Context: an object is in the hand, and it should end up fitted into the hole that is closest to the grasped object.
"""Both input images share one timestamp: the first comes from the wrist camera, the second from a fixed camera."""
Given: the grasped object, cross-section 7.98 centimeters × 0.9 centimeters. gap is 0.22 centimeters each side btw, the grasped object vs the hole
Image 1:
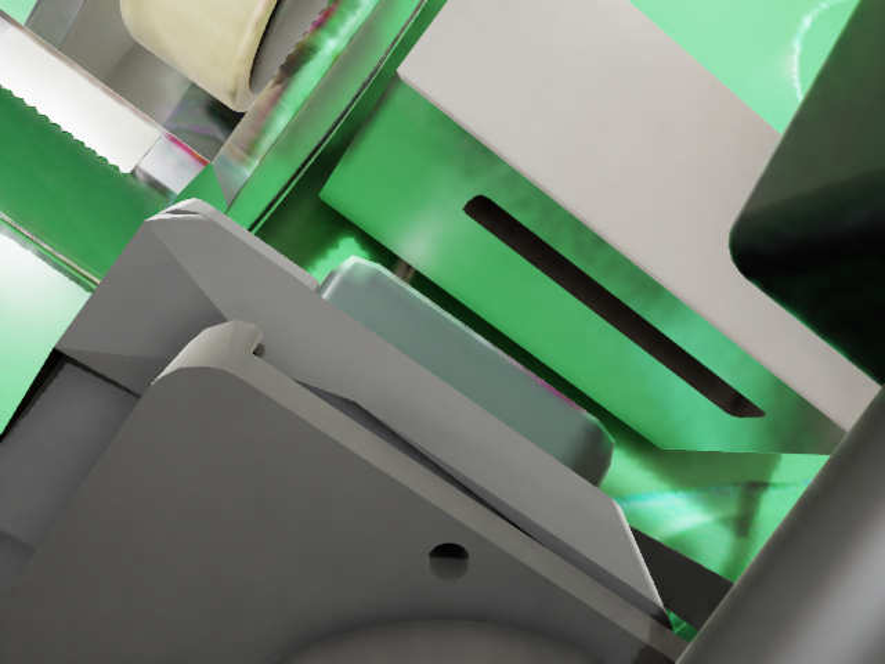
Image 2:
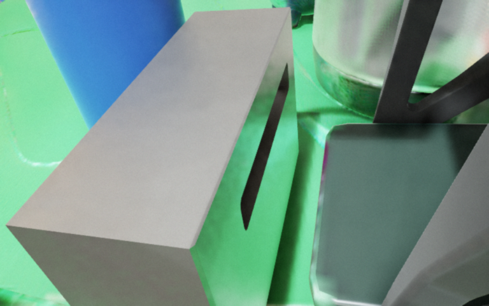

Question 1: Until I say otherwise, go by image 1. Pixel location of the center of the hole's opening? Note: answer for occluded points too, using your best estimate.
[616, 314]
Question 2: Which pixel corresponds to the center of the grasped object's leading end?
[488, 346]
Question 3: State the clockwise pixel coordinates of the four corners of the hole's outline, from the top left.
[458, 208], [480, 191], [771, 417], [732, 417]
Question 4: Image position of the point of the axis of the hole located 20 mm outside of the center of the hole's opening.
[574, 387]
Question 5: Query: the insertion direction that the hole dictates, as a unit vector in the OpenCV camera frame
[0.52, -0.81, 0.27]
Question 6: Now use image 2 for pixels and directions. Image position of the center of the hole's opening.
[270, 131]
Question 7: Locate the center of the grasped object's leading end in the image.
[319, 200]
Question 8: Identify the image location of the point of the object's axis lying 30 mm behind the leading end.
[413, 205]
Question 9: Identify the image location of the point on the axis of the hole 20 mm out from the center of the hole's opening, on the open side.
[326, 133]
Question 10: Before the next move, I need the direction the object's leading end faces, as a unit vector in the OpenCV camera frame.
[-0.96, -0.02, 0.28]
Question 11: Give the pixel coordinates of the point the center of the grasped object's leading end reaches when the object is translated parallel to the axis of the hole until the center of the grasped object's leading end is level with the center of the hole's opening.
[265, 195]
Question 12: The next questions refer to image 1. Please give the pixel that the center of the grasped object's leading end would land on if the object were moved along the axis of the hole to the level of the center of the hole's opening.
[528, 281]
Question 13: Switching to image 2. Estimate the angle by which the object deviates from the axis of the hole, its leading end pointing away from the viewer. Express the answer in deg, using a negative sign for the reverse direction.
0.8
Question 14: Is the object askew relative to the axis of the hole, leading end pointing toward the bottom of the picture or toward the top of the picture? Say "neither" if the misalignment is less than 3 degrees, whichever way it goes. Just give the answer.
neither
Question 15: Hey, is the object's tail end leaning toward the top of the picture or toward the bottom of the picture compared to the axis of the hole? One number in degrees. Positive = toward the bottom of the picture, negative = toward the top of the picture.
-1.7
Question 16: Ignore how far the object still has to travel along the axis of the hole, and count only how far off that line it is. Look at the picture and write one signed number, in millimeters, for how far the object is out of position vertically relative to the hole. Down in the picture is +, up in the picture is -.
+23.3 mm
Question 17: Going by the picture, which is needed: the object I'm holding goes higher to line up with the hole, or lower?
higher
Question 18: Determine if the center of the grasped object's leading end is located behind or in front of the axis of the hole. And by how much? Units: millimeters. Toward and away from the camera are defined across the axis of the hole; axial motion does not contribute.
In front, 2.0 mm
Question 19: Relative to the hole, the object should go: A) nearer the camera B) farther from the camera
B
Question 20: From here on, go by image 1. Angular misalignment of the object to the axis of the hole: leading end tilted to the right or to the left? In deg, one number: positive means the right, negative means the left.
-1.1
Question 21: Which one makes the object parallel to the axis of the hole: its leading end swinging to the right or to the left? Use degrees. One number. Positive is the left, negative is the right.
-1.1
